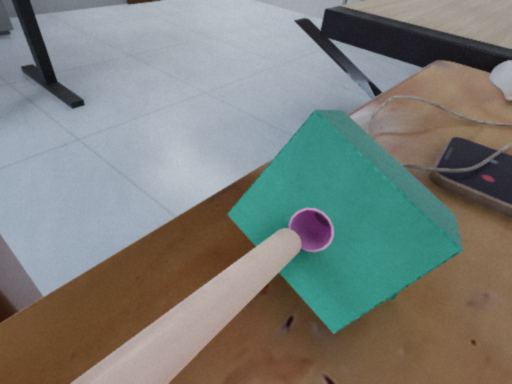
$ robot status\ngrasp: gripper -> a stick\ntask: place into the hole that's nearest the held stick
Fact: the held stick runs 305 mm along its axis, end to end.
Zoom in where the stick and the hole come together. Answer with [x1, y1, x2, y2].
[230, 170, 350, 290]
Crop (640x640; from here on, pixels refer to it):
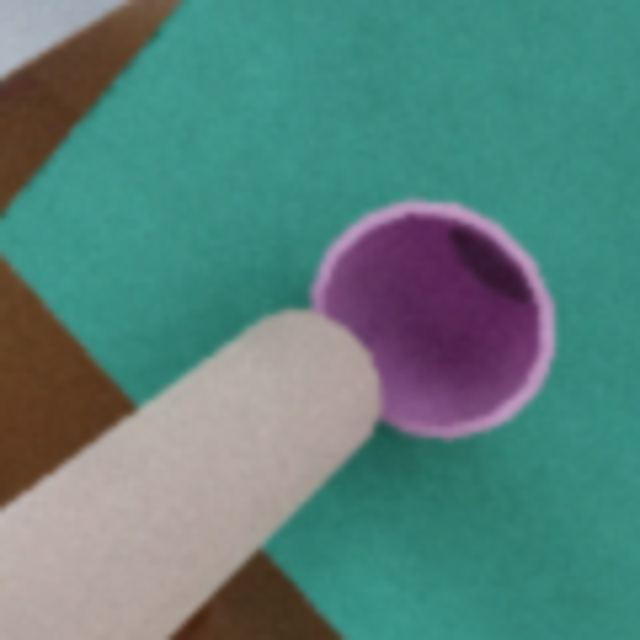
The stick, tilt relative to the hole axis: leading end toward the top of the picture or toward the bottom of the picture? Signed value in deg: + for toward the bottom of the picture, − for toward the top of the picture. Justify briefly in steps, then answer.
Leading end at x=307, y=384
20 mm back along its center line: x=177, y=498
If it were straight, that would be at x=175, y=504
The difference has a component of 5.7 px toward the top of the picture
At about 15.71 px/mm, that's 5.7 / 15.71 = 0.4 mm
Its rear end leans asin(0.4 / 20) = 1° that way, so its leading end points toward the bottom of the picture
Answer: +1
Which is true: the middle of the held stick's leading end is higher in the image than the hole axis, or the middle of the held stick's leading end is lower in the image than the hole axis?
Lower
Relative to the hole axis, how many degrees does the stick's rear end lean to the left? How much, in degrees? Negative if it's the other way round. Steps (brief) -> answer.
Leading end at x=307, y=384
20 mm back along its center line: x=177, y=498
If it were straight, that would be at x=175, y=504
The difference has a component of 2.1 px to the right
At about 15.75 px/mm, that's 2.1 / 15.75 = 0.1 mm
Its rear end leans asin(0.1 / 20) = 0° that way
Answer: 0
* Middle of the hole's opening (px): x=429, y=321
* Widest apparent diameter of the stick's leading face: 161 px
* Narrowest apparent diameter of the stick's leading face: 135 px
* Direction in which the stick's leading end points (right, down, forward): [0.47, -0.20, 0.86]
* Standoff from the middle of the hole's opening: 2.7 mm
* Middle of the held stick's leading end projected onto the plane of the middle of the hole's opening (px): x=323, y=370
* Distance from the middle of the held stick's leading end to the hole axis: 9.0 mm
